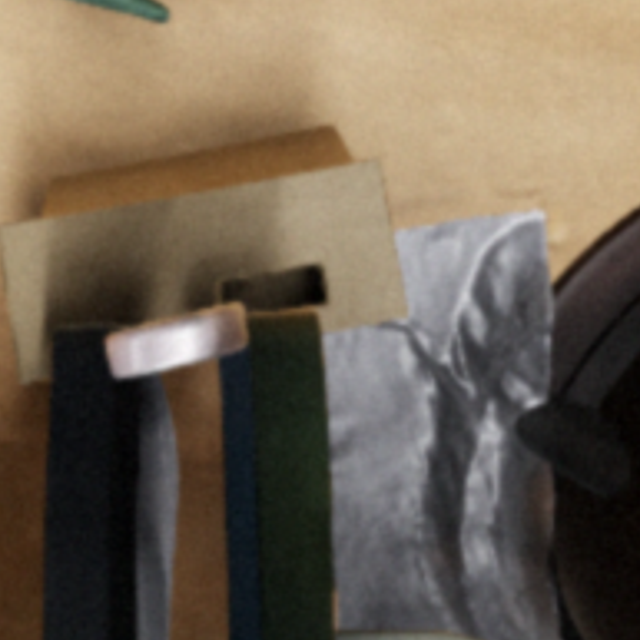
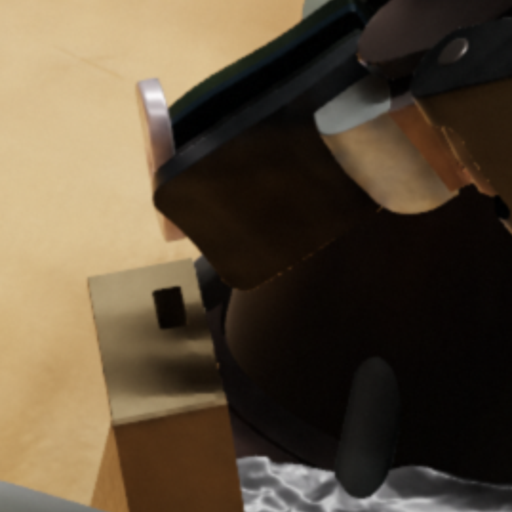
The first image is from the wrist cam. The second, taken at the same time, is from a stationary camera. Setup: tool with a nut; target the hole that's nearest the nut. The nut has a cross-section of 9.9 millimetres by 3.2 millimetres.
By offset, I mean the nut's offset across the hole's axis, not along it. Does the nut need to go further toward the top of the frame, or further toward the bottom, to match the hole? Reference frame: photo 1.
Further toward the top
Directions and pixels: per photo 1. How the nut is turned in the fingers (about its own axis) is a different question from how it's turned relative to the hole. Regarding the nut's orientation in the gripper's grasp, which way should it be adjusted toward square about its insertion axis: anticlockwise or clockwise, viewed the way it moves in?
Clockwise
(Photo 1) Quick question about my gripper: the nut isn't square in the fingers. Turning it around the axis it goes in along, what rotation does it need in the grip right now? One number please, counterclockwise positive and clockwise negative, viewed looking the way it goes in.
-10°
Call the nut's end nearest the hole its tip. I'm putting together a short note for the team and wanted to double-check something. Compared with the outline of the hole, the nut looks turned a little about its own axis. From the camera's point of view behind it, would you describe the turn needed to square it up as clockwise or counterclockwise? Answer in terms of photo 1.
Clockwise
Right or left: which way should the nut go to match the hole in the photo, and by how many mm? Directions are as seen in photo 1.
Right, 7 mm
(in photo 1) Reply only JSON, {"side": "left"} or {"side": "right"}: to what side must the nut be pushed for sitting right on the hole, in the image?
{"side": "right"}
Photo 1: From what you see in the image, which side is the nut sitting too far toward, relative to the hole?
The left
